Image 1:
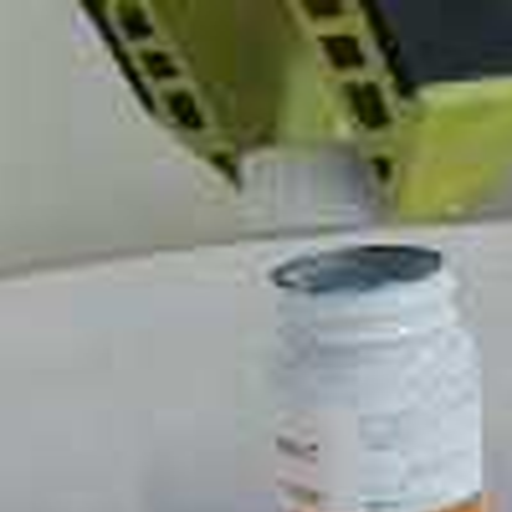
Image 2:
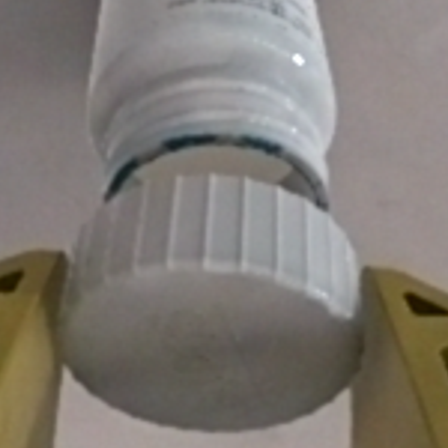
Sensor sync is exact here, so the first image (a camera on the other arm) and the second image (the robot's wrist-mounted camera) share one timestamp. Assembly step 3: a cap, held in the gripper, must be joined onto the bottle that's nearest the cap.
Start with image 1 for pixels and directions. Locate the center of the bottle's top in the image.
(359, 265)
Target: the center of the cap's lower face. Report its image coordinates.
(354, 212)
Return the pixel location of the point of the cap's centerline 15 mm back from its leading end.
(348, 144)
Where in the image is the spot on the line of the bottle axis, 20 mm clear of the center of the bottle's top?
(351, 176)
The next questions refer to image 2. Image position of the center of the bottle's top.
(215, 217)
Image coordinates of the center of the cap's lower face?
(213, 277)
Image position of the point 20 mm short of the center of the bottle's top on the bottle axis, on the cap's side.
(219, 326)
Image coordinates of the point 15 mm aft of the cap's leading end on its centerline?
(208, 362)
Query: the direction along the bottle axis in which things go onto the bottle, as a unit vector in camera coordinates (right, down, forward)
[-0.05, -0.71, 0.70]
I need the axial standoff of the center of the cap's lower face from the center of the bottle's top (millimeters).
11.7 mm
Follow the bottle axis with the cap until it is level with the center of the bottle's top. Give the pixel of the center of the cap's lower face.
(211, 215)
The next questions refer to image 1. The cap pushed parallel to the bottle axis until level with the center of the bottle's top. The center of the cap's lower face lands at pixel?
(359, 264)
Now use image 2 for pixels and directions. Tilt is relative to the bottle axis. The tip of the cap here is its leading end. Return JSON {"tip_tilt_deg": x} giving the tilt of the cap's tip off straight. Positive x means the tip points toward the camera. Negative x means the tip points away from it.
{"tip_tilt_deg": -3.9}
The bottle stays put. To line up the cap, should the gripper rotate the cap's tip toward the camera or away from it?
Rotate the tip 3.9° toward the camera.
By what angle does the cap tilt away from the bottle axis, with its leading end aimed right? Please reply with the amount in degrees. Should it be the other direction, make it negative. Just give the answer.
4.6
